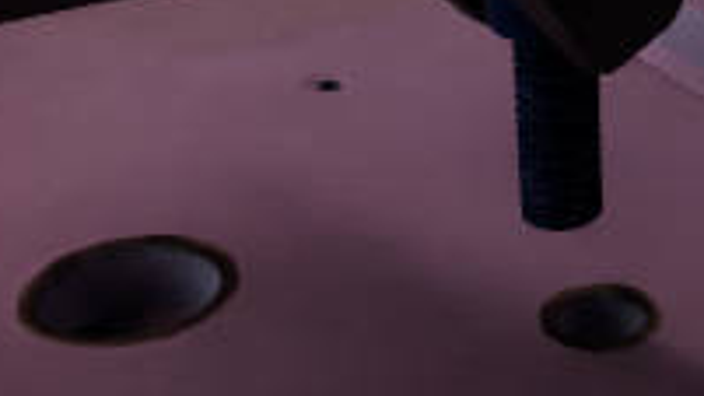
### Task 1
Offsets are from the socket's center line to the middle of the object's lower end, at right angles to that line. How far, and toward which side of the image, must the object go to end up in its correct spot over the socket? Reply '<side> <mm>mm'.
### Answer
right 4mm
